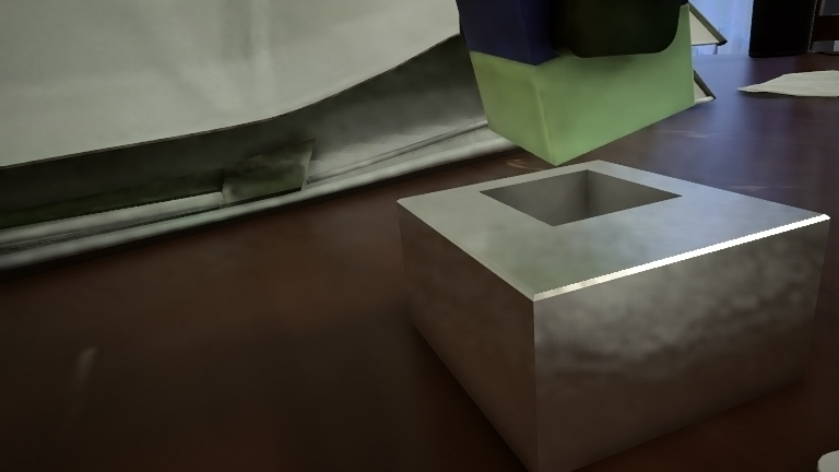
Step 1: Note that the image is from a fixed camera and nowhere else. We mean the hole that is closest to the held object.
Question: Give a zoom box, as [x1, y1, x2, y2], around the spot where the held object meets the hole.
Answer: [380, 0, 820, 440]
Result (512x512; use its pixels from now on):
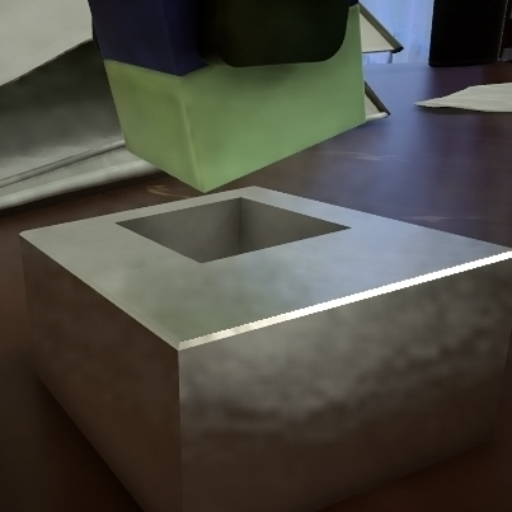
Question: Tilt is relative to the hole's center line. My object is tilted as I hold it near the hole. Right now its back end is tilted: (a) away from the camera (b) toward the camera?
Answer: b
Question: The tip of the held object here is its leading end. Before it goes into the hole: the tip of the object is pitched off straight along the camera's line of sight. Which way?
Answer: Away from the lens
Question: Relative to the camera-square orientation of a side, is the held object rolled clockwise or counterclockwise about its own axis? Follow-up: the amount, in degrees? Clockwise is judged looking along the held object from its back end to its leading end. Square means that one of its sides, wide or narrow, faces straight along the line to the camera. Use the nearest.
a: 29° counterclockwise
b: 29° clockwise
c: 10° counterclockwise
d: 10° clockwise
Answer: a
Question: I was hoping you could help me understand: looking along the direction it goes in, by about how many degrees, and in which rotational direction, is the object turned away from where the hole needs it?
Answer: 5° clockwise
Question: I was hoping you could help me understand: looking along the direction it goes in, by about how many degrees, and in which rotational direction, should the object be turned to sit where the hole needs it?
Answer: 5° counterclockwise
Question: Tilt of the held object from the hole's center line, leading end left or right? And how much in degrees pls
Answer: right, 9°
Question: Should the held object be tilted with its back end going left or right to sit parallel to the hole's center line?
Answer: right
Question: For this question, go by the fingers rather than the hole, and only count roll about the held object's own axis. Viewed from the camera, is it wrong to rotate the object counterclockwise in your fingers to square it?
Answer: No
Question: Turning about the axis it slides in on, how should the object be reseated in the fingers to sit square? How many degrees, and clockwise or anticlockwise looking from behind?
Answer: 4 degrees anticlockwise
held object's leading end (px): (235, 138)
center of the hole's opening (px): (224, 225)
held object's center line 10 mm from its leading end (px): (226, 87)
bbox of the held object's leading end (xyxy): [126, 95, 368, 194]
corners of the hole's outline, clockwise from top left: (114, 222), (241, 197), (352, 227), (200, 263)
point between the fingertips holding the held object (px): (196, 58)
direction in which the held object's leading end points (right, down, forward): [0.31, 0.83, 0.47]
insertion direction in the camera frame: [0.10, 0.94, 0.34]
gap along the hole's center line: 16.9 mm
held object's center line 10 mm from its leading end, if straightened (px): (235, 83)
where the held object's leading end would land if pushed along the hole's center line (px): (234, 224)
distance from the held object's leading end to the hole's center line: 2.0 mm
